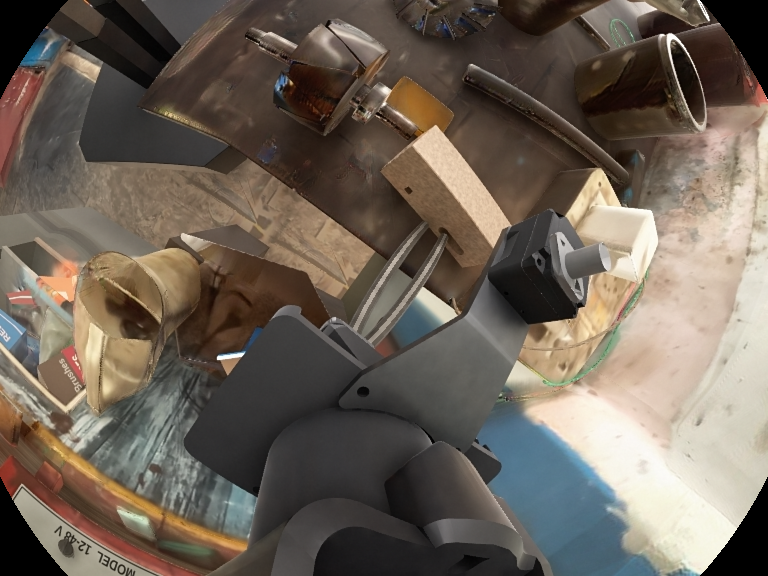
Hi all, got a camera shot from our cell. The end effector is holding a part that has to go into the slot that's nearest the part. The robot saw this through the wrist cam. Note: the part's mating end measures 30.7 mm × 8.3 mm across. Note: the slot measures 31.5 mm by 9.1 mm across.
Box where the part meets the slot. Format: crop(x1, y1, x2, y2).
crop(320, 140, 520, 340)
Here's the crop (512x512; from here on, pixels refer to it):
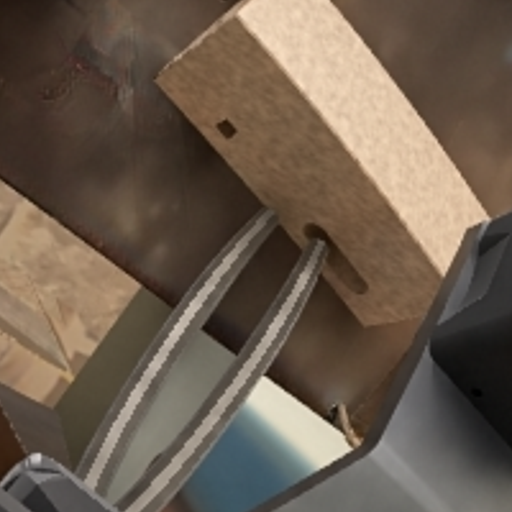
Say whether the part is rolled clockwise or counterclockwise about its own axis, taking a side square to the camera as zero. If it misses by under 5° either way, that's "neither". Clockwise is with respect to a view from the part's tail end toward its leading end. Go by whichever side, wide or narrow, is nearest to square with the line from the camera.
neither
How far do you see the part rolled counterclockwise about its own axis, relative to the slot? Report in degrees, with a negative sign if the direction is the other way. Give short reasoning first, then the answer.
Across its leading end, its midline runs from (261, 209) to (328, 252)
Matched to the slot, that would run from (269, 201) to (318, 259)
So it's rolled about 27° counterclockwise
Answer: +27
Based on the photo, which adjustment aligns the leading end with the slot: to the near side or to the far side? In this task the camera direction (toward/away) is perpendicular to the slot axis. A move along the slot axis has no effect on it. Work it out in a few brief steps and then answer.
Leading end at (294, 230), slot at (336, 259)
Gap along the axis ≈ 2.5 mm
Pushed straight in, it lands at (298, 225)
Its miss has a component of 6.2 px to the near side
Scale that way ≈ 1.91 px/mm
Offset = 6.2 / 1.91 = 3.2 mm
Answer: Far side
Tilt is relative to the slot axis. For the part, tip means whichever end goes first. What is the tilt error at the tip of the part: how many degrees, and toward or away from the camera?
2° away from the camera
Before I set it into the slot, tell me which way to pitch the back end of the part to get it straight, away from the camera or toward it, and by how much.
Away from the camera by 2°
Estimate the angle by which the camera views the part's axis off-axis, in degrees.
50°
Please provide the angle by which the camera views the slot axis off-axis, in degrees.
52°
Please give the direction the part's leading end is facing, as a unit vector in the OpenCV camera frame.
[0.52, -0.74, 0.43]
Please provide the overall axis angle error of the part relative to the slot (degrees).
3°
